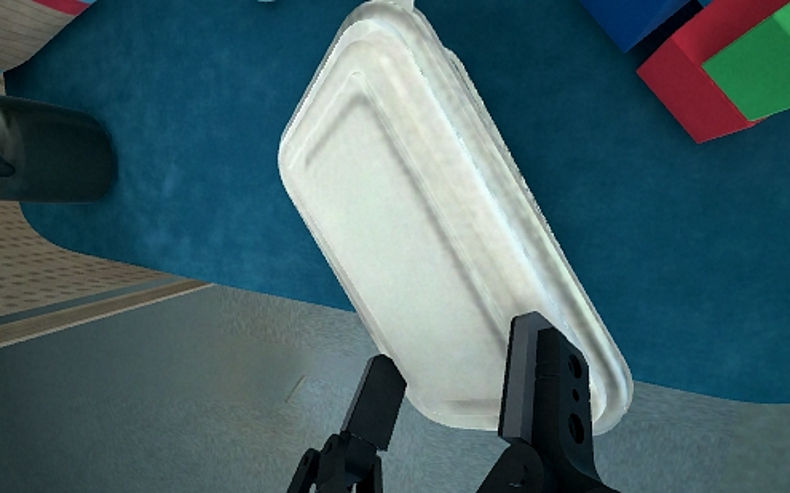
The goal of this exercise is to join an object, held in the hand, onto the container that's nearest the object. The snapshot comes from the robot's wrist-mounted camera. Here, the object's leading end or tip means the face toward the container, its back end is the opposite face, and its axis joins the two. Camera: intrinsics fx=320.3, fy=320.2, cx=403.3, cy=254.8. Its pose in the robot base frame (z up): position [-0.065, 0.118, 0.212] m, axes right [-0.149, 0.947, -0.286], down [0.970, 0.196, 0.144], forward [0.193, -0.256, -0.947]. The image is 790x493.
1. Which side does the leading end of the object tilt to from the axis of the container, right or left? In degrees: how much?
22 deg right

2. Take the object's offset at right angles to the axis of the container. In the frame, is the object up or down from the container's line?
It's down from the line in the frame.

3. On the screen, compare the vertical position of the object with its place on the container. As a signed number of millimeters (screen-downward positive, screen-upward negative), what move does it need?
-9.5 mm

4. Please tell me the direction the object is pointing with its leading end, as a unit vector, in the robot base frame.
[-0.30, 0.33, -0.89]

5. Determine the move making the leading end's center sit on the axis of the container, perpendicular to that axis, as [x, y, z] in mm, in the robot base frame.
[-9.4, -1.2, 0.0]

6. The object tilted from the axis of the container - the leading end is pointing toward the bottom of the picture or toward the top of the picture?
Up

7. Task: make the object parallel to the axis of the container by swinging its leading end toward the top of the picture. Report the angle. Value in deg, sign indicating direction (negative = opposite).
-14

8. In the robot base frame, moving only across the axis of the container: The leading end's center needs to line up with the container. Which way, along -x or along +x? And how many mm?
9.4 mm -x

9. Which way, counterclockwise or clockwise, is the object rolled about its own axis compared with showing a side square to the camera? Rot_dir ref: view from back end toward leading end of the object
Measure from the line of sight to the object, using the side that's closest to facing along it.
Clockwise

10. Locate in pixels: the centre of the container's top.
[431, 230]

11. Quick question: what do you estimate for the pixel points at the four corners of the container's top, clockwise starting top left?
[286, 144], [442, 24], [607, 335], [421, 400]

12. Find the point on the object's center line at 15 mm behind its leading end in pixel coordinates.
[399, 265]

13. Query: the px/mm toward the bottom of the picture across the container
1.7

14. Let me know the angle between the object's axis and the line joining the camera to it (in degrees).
43

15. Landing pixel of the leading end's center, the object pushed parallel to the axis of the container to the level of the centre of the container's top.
[430, 246]

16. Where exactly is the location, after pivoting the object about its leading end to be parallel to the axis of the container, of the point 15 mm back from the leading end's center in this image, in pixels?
[410, 258]
